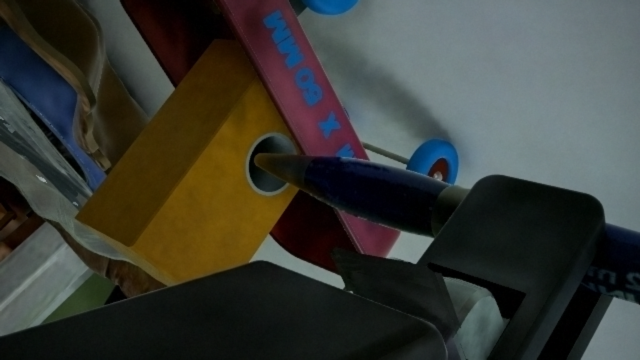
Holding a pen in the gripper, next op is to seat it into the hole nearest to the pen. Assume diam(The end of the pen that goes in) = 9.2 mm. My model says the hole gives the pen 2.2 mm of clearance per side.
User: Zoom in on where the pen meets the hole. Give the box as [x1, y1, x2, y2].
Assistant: [180, 20, 430, 270]
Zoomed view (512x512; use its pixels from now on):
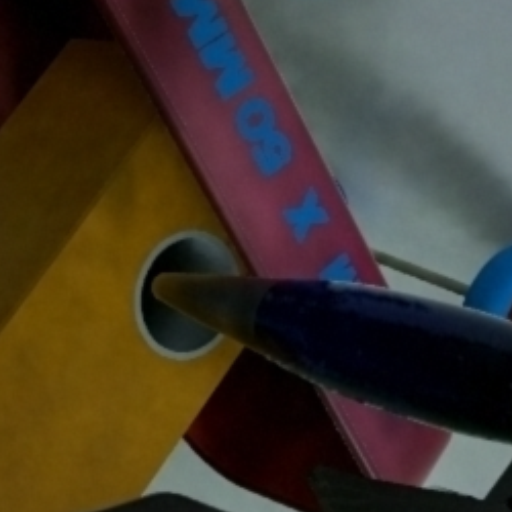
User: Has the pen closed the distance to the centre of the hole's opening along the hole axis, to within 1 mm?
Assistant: no
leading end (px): [158, 285]
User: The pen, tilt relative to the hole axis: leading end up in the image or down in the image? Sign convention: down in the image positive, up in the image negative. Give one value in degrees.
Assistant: 0
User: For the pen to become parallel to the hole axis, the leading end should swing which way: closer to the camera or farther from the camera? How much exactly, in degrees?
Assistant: farther, 8 deg
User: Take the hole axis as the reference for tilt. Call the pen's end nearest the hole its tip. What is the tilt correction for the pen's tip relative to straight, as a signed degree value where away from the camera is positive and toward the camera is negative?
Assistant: +8°
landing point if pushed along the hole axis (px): [128, 277]
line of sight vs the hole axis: 38 deg
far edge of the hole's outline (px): [232, 307]
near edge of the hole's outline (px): [143, 283]
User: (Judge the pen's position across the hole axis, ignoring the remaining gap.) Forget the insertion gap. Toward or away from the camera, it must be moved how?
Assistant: Away from the camera
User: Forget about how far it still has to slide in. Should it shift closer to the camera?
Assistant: No
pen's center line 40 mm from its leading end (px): [449, 366]
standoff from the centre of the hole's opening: 5.9 mm
